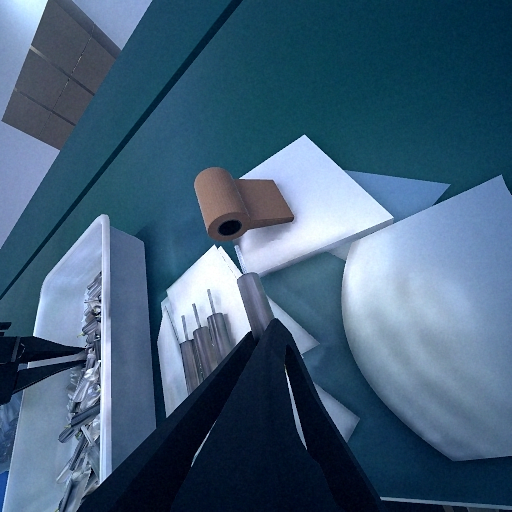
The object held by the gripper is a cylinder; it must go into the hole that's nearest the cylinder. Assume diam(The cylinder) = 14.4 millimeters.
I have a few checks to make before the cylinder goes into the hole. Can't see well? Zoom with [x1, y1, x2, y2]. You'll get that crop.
[170, 170, 320, 320]
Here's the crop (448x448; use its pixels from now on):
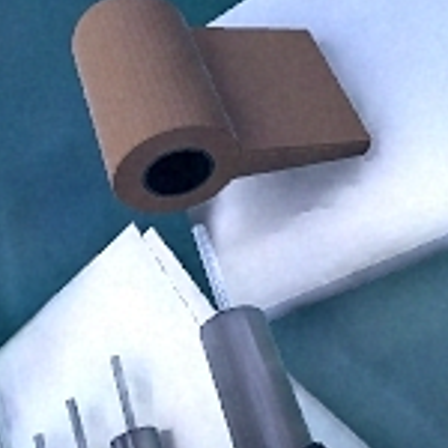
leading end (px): [198, 227]
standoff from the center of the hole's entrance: 15.2 mm
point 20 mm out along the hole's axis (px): [203, 240]
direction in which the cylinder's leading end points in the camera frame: [-0.32, -0.79, 0.52]
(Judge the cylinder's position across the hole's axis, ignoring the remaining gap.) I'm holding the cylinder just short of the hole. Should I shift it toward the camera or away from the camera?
I should shift it toward the camera.
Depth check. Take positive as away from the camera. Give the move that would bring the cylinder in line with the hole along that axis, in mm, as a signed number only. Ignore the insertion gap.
-2.2
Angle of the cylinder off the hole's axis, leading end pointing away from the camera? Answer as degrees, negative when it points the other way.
4.9
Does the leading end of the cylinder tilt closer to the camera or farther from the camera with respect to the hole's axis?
farther
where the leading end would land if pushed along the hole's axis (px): [180, 178]
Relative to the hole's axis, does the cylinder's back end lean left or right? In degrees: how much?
left, 0.7 degrees
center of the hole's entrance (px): [179, 173]
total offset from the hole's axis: 2.2 mm
